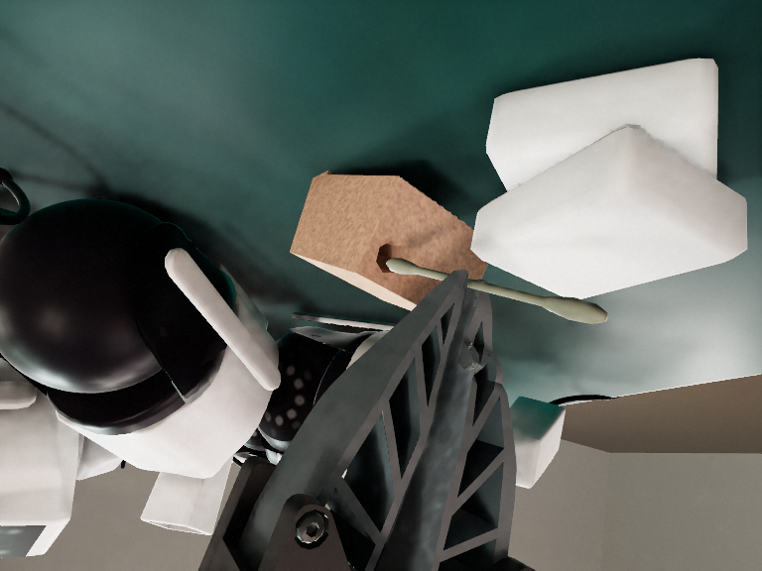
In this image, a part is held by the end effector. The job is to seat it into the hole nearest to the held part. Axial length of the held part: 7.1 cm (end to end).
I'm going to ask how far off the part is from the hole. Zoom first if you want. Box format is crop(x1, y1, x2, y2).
crop(300, 170, 480, 350)
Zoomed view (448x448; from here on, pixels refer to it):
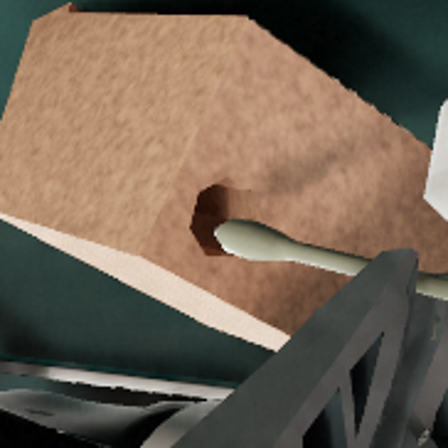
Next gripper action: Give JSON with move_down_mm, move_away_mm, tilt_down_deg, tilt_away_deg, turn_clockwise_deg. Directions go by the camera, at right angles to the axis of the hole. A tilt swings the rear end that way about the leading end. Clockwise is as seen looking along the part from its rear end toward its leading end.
{"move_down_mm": -1.7, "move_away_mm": 5.8, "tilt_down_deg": 0, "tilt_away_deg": 0, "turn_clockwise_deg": 0}
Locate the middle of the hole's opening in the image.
[224, 218]
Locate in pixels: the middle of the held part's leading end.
[221, 232]
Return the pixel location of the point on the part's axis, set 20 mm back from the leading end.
[327, 259]
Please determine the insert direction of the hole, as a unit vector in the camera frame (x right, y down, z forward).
[-0.54, -0.18, 0.82]
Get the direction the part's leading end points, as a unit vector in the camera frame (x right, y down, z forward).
[-0.55, -0.18, 0.82]
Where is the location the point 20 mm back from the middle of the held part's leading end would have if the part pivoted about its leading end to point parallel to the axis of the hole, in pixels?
[326, 259]
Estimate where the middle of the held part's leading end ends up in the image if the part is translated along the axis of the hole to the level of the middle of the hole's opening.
[183, 222]
